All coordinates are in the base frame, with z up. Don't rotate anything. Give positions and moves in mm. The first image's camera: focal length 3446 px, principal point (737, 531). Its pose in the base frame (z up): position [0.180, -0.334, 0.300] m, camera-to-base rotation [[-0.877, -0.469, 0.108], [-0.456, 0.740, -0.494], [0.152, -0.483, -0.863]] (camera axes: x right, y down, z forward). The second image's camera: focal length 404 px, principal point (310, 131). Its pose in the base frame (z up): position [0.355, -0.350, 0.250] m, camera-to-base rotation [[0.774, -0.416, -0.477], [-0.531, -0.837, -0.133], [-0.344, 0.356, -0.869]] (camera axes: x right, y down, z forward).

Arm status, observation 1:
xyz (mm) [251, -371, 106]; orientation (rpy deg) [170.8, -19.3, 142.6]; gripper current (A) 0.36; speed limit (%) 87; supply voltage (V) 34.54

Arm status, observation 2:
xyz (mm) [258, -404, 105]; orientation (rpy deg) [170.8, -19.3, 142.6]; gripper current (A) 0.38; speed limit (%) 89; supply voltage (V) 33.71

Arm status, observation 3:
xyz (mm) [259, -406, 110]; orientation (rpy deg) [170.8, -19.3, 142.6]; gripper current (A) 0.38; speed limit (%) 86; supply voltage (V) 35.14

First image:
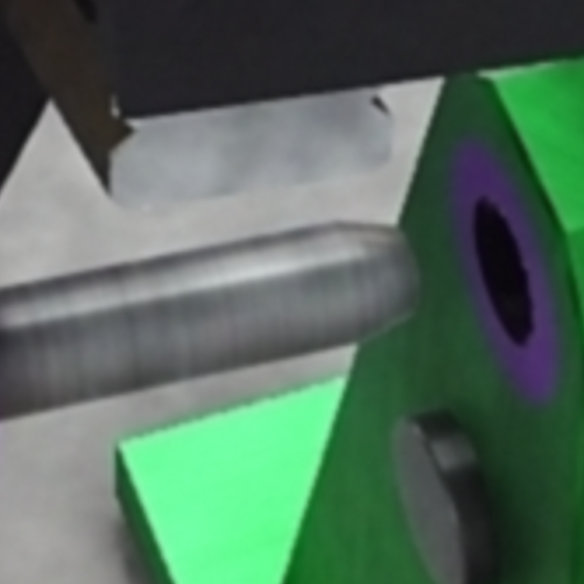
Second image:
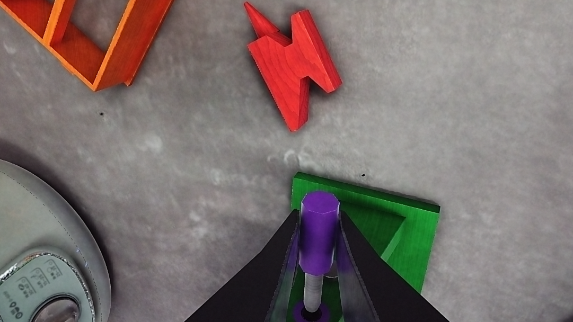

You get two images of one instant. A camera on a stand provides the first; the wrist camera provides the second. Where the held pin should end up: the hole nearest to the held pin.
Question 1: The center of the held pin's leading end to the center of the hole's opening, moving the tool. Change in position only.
[-5, -5, -3]
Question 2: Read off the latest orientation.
[170.8, -19.3, 142.6]
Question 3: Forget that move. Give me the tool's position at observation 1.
[251, -371, 106]
